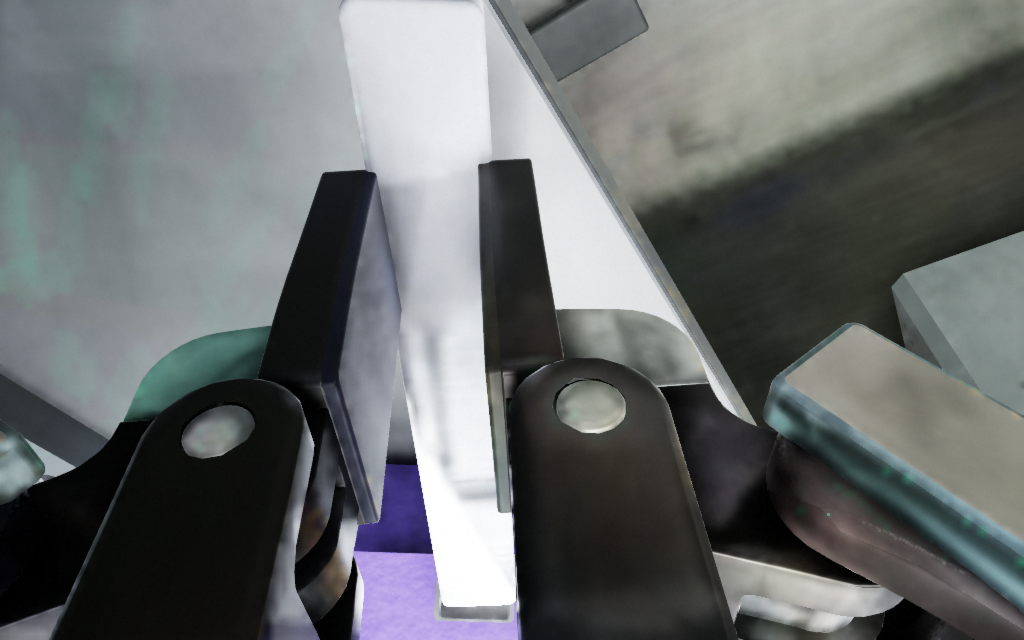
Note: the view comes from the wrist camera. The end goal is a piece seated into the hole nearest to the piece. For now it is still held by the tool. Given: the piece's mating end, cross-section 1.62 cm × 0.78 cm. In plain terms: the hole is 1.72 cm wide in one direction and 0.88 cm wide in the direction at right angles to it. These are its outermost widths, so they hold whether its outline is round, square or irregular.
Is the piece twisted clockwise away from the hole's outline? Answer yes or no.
No

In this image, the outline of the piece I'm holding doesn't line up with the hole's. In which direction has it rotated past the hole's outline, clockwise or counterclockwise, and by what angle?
Counterclockwise, 5°.

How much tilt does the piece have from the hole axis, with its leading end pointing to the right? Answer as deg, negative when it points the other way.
+4

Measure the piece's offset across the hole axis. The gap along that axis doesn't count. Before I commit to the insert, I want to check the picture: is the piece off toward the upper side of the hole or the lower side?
It's off toward the lower side in the picture.

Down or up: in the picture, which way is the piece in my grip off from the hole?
down

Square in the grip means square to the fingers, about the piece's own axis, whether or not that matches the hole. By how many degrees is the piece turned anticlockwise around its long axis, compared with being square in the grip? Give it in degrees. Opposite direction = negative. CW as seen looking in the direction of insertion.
+1

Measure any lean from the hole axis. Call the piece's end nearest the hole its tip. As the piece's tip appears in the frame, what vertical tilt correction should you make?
Tip tilted up

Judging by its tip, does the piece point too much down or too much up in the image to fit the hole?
down

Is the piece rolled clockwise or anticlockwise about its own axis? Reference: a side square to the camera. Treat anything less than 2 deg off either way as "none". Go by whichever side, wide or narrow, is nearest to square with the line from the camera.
clockwise

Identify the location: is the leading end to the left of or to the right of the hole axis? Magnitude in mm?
1.2 mm right

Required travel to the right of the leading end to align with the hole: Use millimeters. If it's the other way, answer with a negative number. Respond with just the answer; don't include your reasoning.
-1.2
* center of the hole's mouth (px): (474, 599)
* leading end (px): (480, 591)
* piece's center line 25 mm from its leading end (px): (473, 526)
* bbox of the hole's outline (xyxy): [438, 579, 510, 620]
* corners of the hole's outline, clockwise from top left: (440, 579), (510, 582), (509, 620), (438, 618)
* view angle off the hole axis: 12 deg

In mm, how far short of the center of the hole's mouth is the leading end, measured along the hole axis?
Unclear when looking along the axis: about 2 to 22 mm. A look from the side would help.
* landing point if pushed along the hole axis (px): (479, 608)
